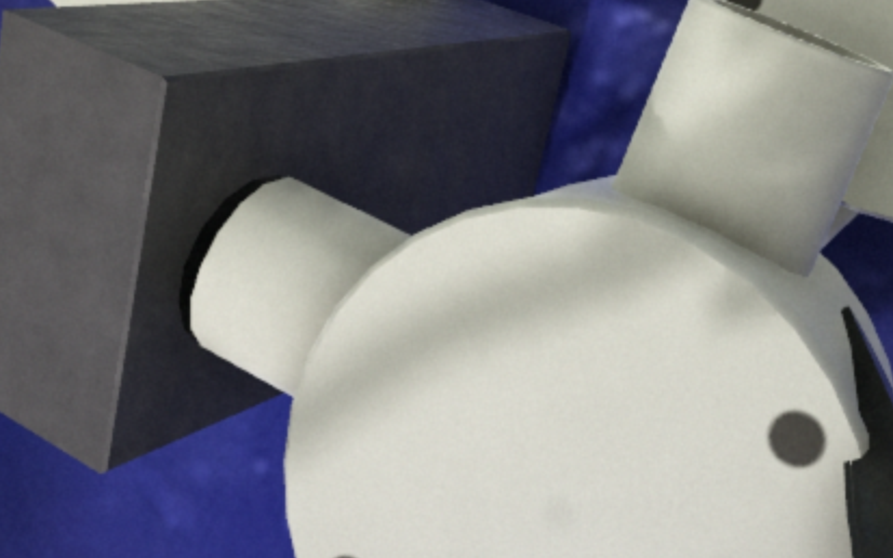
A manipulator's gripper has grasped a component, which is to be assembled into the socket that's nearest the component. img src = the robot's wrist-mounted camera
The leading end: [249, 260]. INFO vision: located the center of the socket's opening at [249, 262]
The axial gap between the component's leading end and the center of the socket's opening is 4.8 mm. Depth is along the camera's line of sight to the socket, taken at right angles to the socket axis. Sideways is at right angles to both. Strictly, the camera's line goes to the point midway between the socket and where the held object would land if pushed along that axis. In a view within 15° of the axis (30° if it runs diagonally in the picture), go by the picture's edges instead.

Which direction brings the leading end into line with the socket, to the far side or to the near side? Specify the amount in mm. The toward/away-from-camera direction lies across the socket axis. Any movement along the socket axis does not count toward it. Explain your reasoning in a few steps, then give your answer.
Leading end at [249, 260], socket at [249, 262]
Gap along the axis ≈ 4.8 mm
Pushed straight in, it lands at [222, 247]
Its miss has a component of 30.4 px to the near side
Scale that way ≈ 4.42 px/mm
Offset = 30.4 / 4.42 = 6.9 mm
Answer: Far side, 6.9 mm

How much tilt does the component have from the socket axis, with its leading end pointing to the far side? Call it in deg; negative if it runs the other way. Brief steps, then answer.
If it were straight, the component would be seen about 55° from end-on
It's seen about 65° from end-on
Its back end leans 65 - 55 = 10° to the far side, so its leading end points to the near side
Answer: -10

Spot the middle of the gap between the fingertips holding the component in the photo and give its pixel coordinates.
[611, 383]

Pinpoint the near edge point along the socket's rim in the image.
[196, 237]

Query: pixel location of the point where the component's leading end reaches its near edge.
[210, 241]

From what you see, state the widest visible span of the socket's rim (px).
191 px

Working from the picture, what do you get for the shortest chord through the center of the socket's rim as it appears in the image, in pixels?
109 px

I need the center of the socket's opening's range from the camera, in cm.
18.7 cm

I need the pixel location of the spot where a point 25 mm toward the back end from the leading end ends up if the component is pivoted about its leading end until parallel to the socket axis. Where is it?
[400, 334]

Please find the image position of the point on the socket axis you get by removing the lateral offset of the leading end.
[275, 275]

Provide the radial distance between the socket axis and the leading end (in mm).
6.9 mm
